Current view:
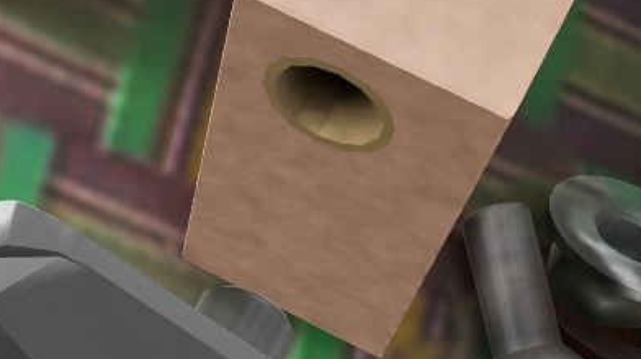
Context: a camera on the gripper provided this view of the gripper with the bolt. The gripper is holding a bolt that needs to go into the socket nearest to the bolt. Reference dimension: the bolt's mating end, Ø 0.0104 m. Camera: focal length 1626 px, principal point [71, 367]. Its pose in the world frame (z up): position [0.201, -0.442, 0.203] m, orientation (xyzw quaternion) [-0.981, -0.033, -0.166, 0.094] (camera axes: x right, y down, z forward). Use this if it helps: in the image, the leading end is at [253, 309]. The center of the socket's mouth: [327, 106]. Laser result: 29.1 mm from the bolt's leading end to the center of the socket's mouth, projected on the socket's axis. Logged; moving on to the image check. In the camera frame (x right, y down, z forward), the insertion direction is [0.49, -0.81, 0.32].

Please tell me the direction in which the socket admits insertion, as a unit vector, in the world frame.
[0.48, 0.87, 0.00]
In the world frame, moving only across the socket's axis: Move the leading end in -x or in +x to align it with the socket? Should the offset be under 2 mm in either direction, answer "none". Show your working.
Move right ≈ -3.8 mm, along [0.84, -0.47, 0.26]
Move away from the camera ≈ 7.4 mm, along [0.23, -0.13, -0.96]
x: -3.8 × 0.84 + 7.4 × 0.23 = -1.5 mm
Final answer: none
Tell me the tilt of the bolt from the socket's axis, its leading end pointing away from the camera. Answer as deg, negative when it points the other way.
-1
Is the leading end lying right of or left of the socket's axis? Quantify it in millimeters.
3.8 mm right
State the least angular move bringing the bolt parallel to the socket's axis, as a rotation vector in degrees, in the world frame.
[0, 0, 0]
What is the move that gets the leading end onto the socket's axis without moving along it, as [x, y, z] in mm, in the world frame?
[-1.5, 0.8, -8.1]
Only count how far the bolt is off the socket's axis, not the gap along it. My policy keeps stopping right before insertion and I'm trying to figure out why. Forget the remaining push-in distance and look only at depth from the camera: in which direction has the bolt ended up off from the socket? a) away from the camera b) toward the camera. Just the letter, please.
b
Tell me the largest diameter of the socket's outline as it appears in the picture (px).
118
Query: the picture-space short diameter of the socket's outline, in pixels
63
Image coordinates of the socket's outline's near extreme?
[343, 77]
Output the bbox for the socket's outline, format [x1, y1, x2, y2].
[274, 65, 383, 144]
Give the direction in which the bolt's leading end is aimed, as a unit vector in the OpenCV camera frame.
[0.49, -0.81, 0.32]
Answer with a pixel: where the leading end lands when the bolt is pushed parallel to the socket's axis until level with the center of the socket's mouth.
[376, 90]
